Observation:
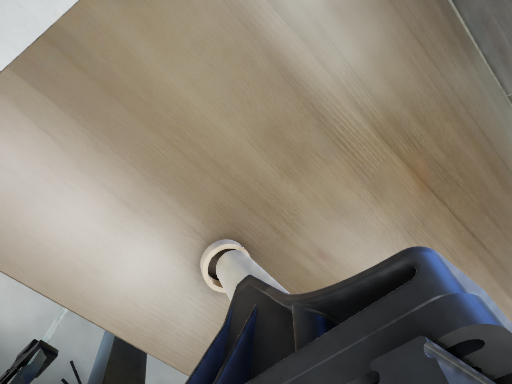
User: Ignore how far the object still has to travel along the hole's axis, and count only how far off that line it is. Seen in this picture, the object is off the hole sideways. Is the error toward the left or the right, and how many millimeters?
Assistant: Toward the right, 4 mm

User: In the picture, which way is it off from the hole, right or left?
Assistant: right

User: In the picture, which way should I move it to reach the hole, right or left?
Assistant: left
